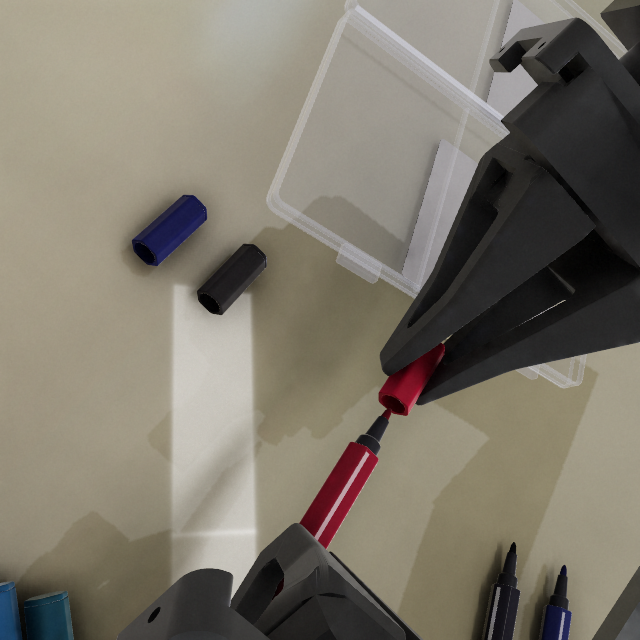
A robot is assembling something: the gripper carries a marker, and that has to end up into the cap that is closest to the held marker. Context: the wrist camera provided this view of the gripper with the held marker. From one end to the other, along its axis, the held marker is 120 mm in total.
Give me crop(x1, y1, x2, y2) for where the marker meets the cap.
crop(310, 370, 440, 500)
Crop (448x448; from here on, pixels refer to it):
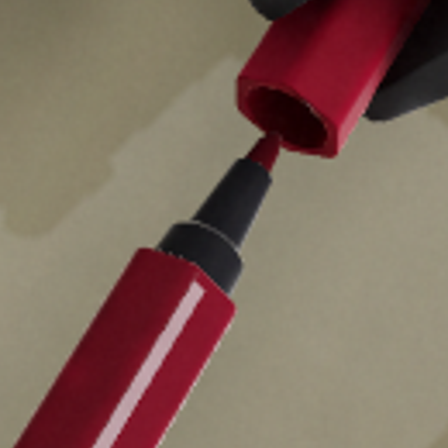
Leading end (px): (277, 131)
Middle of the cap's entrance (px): (285, 118)
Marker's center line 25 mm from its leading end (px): (141, 356)
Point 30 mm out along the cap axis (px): (117, 386)
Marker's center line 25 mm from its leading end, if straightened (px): (136, 356)
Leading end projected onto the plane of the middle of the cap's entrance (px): (290, 111)
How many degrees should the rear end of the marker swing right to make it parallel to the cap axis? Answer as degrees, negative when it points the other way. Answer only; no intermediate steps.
-0.8
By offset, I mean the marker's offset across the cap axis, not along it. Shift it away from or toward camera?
Away
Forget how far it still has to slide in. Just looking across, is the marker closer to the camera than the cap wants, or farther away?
closer
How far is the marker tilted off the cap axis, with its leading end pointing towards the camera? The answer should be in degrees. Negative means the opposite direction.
-1.2
